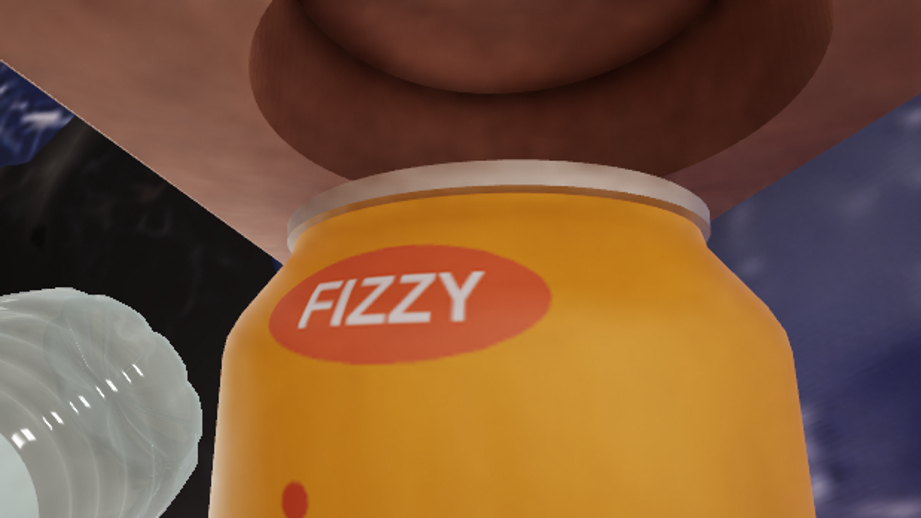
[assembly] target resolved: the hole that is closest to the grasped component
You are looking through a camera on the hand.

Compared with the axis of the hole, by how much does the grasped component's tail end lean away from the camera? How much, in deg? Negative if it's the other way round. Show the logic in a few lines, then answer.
Leading end at (491,239)
30 mm back along its center line: (495,468)
If it were straight, that would be at (496,468)
The difference has a component of 0.2 px further from the camera
At about 1.31 px/mm, that's 0.2 / 1.31 = 0.2 mm
Its tail end leans asin(0.2 / 30) = 0° that way
Answer: 0

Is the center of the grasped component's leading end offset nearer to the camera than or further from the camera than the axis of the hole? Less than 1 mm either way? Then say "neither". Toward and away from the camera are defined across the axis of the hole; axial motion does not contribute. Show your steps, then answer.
Leading end at (491,239), hole at (519,118)
Gap along the axis ≈ 14.9 mm
Pushed straight in, it lands at (489,140)
Its miss has a component of 19.6 px further from the camera
Scale that way ≈ 3.4 px/mm
Offset = 19.6 / 3.4 = 5.8 mm
Answer: further
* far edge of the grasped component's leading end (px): (496,276)
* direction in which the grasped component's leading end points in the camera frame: [0.00, -0.98, 0.21]
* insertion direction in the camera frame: [0.00, -0.98, 0.22]
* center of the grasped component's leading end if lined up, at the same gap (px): (522,226)
